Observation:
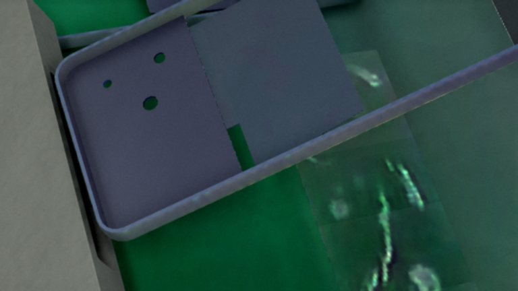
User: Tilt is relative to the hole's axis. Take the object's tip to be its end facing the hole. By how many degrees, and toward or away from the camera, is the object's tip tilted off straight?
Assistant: 3 degrees, toward the camera.
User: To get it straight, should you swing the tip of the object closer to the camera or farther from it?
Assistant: farther
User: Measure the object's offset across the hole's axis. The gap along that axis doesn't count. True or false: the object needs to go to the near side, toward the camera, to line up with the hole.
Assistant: False
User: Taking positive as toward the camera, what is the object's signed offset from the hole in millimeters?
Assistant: +10 mm
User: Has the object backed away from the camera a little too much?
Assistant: No
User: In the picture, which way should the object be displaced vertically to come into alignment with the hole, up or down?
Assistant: Down
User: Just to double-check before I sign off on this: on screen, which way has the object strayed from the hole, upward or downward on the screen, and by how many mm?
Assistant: Upward, 5 mm
